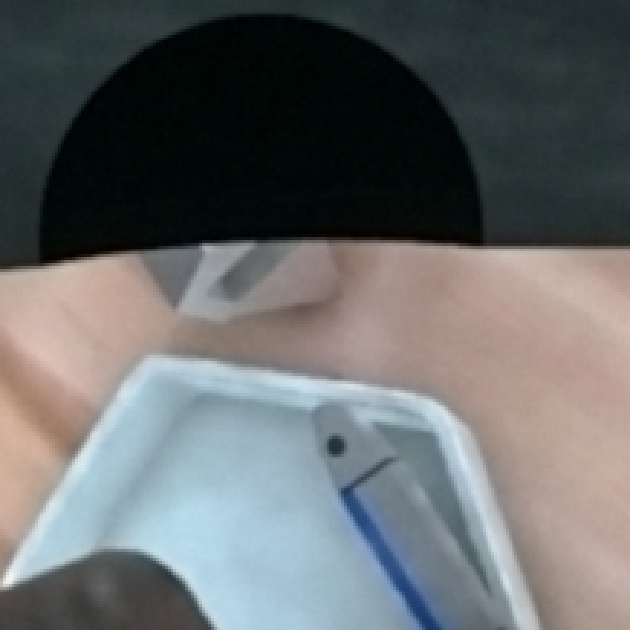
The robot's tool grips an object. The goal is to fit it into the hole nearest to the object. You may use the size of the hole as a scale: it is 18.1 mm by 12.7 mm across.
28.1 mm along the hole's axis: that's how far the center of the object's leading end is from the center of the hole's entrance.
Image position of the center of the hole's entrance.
[253, 266]
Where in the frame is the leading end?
[323, 404]
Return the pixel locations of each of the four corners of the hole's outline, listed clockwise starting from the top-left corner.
[201, 294], [272, 227], [304, 240], [236, 303]
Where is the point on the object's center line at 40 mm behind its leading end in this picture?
[443, 594]
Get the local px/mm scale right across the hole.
5.5
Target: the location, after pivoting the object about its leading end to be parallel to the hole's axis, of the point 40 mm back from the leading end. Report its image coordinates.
[452, 587]
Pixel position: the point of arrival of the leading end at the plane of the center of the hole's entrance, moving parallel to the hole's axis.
[243, 288]
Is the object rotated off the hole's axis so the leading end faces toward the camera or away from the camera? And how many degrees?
toward, 7°
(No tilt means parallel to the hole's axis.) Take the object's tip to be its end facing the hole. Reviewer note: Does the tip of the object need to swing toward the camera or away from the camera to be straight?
The tip needs to swing 7° away from the camera.
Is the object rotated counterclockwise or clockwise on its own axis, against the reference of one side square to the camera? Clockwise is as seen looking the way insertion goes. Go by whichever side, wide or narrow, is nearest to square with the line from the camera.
counterclockwise
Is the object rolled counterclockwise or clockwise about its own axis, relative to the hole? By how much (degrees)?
clockwise, 2°
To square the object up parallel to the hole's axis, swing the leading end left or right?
left
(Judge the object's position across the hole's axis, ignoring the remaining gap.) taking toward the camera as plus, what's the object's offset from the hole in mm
-5 mm
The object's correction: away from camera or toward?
Toward the camera.
